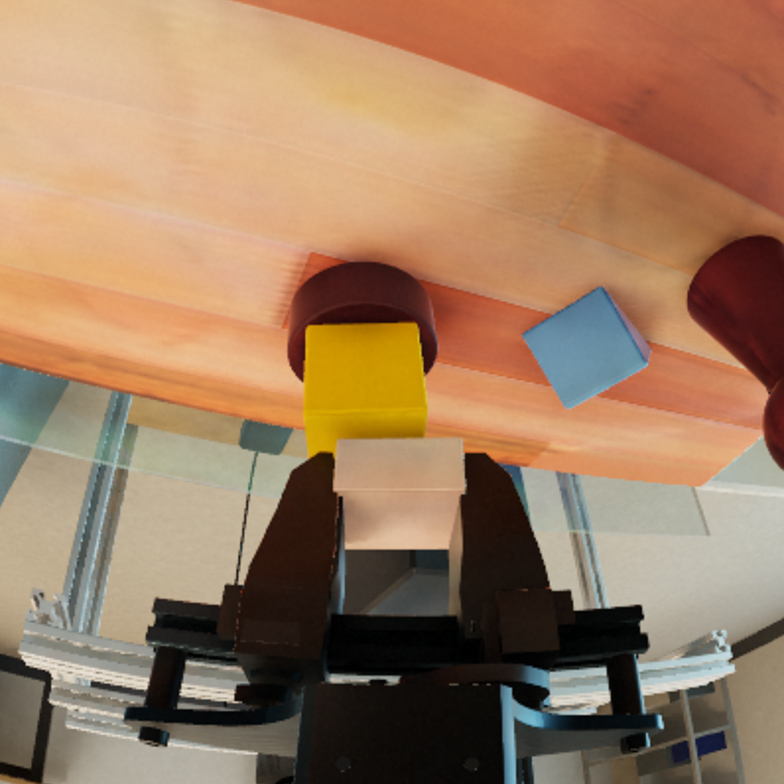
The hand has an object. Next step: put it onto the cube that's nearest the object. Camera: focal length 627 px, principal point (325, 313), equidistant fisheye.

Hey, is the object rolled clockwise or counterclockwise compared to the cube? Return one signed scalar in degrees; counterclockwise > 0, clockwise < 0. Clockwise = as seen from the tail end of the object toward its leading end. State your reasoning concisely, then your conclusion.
Across its leading end, its midline runs from (341, 472) to (457, 471)
Matched to the cube, that would run from (341, 470) to (457, 472)
So it's rolled about 3° counterclockwise
=> 3
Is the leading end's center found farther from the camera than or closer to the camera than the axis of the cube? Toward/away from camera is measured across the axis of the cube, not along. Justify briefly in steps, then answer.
Leading end at (399, 472), cube at (365, 447)
Gap along the axis ≈ 4.6 mm
Pushed straight on, it lands at (398, 456)
Its miss has a component of 11.0 px farther from the camera
Scale that way ≈ 2.2 px/mm
Offset = 11.0 / 2.2 = 5.0 mm
=> farther
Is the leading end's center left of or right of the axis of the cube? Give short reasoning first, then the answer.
Leading end at (399, 472), cube at (365, 447)
Gap along the axis ≈ 4.6 mm
Pushed straight on, it lands at (398, 456)
Its miss has a component of 32.3 px right
Scale that way ≈ 4.12 px/mm
Offset = 32.3 / 4.12 = 7.8 mm
=> right
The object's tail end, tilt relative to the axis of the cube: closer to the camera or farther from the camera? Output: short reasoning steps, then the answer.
If it were straight, the object would be seen about 59° from end-on
It's seen about 56° from end-on
Its tail end leans 59 - 56 = 3° closer to the camera, so its leading end points farther from the camera
=> closer
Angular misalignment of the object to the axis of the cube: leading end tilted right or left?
right
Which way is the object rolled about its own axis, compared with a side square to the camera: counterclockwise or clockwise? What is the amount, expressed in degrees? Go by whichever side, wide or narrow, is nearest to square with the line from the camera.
0°
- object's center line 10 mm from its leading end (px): (399, 507)
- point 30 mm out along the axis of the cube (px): (369, 562)
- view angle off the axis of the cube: 57°
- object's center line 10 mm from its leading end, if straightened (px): (402, 508)
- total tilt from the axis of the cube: 5°
